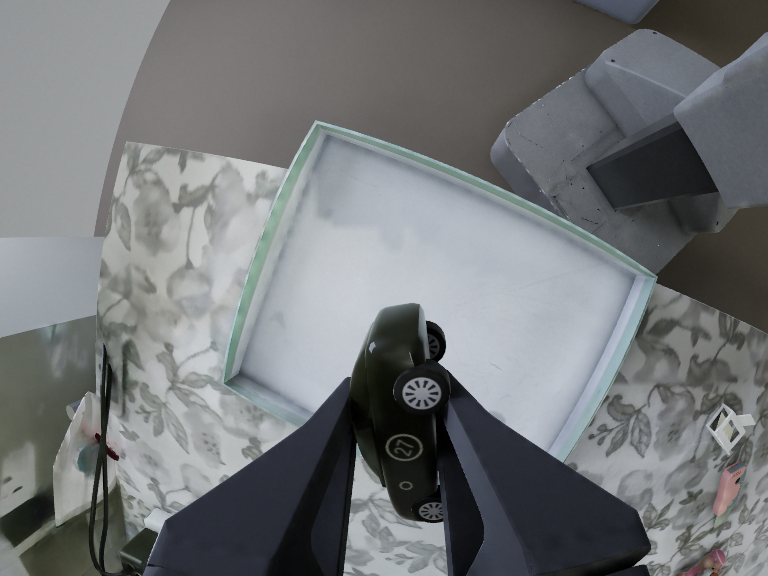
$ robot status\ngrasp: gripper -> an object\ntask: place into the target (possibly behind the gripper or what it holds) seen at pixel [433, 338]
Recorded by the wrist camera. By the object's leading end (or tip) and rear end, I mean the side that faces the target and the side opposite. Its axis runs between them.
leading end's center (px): (420, 397)
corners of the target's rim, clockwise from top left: (309, 119), (657, 274), (526, 513), (216, 384)
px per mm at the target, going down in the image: 1.3
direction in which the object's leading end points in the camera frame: [0.11, -0.29, 0.95]
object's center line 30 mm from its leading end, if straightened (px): (418, 441)
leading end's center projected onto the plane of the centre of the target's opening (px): (425, 318)
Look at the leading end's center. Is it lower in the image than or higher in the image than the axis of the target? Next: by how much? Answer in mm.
higher, 14.9 mm
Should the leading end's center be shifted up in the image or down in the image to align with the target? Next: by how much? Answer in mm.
down, 14.9 mm
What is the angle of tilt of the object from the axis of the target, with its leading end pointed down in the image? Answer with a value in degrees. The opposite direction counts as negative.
-11
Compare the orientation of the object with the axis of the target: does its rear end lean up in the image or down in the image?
down
